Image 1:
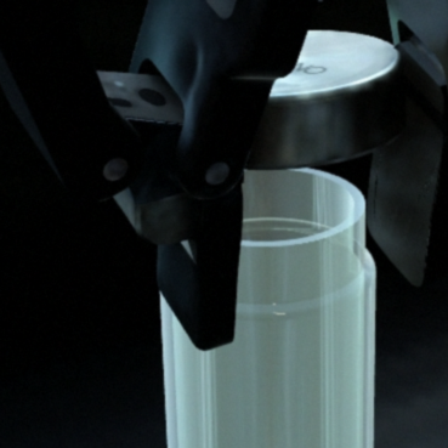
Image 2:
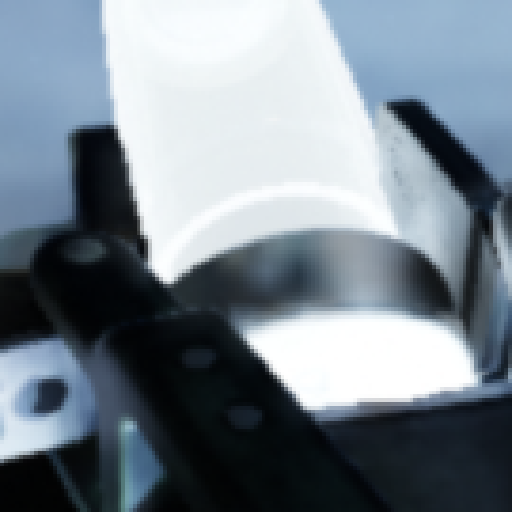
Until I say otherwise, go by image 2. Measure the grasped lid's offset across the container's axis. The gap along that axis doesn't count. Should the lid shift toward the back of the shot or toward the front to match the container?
Toward the back
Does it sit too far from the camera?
No.
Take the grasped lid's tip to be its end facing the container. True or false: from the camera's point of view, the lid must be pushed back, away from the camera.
True
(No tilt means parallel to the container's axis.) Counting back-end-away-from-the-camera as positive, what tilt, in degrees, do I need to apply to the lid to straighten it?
-6 degrees
